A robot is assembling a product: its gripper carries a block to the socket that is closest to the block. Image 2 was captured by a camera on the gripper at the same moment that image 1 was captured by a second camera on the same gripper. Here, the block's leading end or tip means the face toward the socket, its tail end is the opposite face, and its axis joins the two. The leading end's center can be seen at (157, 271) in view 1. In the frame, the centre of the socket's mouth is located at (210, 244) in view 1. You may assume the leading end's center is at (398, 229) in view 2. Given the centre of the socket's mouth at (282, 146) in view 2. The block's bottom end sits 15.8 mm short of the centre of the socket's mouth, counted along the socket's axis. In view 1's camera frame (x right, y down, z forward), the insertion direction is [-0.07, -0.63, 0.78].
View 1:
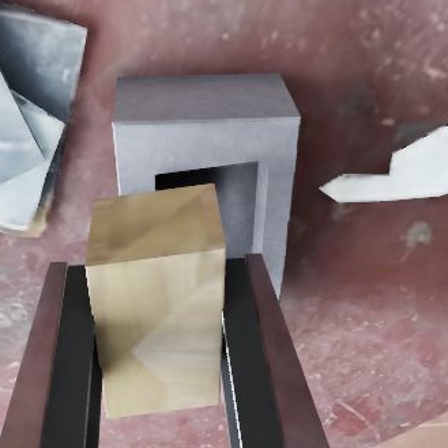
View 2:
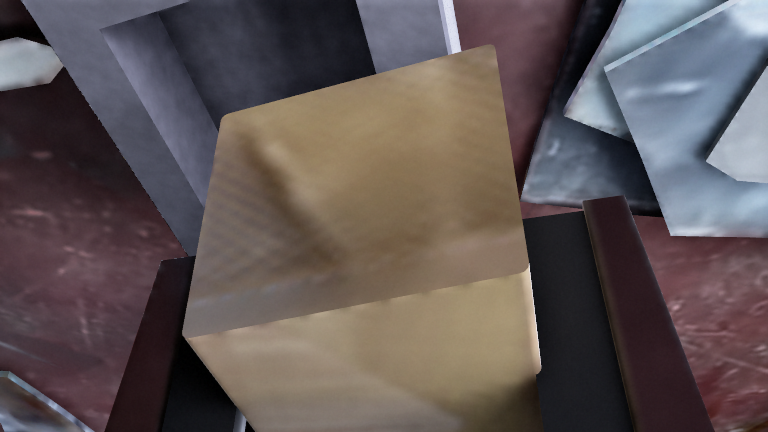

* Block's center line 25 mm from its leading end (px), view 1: (159, 333)
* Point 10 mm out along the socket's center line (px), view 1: (213, 264)
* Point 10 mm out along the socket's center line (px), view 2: (277, 199)
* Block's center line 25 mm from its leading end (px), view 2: (403, 409)
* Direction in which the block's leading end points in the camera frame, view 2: [-0.01, -0.76, 0.65]
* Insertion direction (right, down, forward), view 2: [-0.01, -0.76, 0.65]
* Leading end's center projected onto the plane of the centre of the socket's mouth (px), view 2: (396, 143)
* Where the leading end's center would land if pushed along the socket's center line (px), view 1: (157, 239)
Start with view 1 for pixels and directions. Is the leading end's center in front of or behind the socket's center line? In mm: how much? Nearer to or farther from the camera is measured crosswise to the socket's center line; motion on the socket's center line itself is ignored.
In front, 4 mm
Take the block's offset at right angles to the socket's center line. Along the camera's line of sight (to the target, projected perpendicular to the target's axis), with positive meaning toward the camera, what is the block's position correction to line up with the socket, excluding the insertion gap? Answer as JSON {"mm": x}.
{"mm": -4}
